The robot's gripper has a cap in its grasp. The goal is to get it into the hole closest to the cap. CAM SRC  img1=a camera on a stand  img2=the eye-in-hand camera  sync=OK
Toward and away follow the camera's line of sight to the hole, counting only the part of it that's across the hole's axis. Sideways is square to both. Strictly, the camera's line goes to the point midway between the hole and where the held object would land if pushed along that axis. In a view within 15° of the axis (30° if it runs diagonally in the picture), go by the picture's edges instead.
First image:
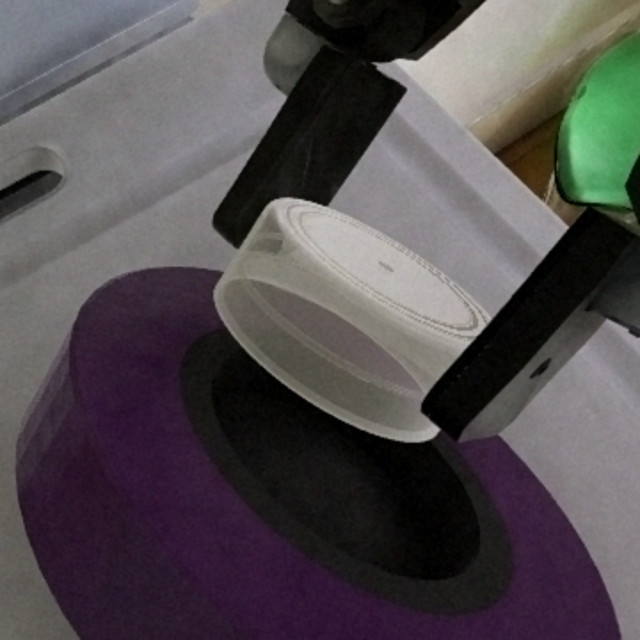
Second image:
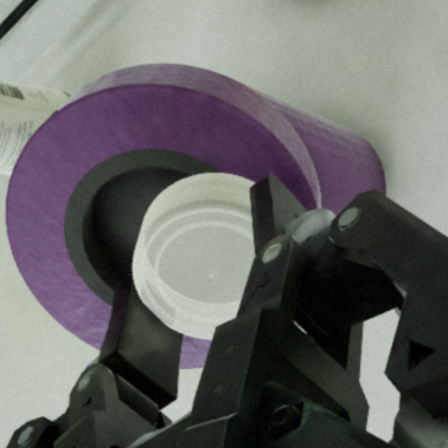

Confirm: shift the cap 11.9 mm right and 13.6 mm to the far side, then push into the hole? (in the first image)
Not yet. That move goes the wrong way. Tilt the cap's tail end 4° to the near side, pivoting on its leading end. Move the cap 11.9 mm right and 13.6 mm to the near side. Then guide it straight in.
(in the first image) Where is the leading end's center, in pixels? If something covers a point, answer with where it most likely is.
(325,352)
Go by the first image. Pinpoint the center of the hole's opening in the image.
(344,449)
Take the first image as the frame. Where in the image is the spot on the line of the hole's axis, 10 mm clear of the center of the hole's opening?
(381,405)
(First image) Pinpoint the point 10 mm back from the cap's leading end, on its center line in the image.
(358,306)
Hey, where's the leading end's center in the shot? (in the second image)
(216,242)
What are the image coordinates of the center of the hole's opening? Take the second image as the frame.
(160,241)
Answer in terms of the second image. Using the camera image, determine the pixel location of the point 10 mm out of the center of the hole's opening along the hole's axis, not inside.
(153,257)
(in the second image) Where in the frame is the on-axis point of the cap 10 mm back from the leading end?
(214,260)
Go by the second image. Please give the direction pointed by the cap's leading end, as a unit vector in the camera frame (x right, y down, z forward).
[0.05, -0.50, 0.86]
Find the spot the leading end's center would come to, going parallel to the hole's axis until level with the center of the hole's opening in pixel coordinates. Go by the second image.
(219,234)
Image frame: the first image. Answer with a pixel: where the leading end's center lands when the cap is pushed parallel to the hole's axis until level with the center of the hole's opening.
(308,375)
